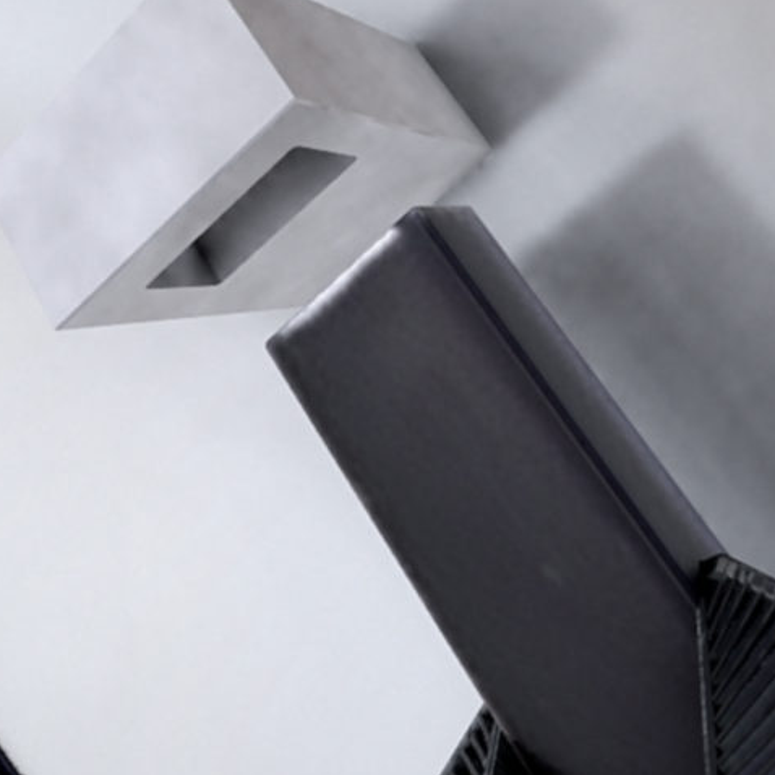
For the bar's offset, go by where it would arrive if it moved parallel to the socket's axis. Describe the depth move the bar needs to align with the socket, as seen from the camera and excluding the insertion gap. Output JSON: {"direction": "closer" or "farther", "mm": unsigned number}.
{"direction": "farther", "mm": 5.9}

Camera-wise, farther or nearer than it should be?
Nearer

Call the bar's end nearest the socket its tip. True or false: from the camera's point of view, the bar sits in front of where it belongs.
True

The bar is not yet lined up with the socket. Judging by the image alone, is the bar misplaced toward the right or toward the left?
Toward the right
